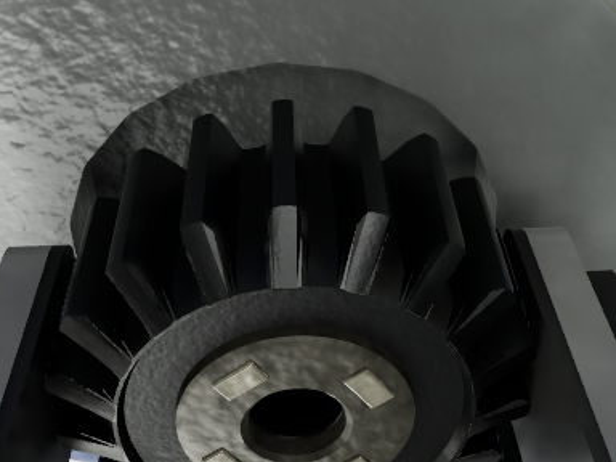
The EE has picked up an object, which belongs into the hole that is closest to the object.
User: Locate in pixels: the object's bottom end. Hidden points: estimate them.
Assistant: (292, 272)

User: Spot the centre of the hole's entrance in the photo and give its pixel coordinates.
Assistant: (287, 239)

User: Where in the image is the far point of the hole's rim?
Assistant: (289, 379)

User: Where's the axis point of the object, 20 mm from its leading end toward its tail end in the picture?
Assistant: (296, 406)

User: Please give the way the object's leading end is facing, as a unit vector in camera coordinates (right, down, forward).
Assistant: [-0.07, -0.49, 0.87]

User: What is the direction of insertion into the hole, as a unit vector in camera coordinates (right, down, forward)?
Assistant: [-0.06, -0.52, 0.85]

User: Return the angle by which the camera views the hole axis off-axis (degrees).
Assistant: 44 degrees

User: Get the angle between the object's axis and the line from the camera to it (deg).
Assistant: 43 degrees

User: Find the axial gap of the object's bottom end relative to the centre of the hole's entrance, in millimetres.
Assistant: 5.3 mm

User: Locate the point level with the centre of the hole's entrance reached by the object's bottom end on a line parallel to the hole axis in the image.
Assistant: (291, 241)

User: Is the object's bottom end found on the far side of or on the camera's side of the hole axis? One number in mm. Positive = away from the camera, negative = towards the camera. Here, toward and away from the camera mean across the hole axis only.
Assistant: 0.4

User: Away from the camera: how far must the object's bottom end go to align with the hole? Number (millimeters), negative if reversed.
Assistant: -0.4

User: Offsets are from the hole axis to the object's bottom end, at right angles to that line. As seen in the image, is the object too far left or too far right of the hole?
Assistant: Too far right

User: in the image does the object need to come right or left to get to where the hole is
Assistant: left

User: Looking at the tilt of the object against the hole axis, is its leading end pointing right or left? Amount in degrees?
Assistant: 0 degrees

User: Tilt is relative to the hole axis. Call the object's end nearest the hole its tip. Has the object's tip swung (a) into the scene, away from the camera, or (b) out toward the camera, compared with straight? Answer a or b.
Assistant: a

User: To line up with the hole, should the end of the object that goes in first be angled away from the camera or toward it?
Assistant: toward

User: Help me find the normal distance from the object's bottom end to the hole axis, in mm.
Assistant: 0.7 mm
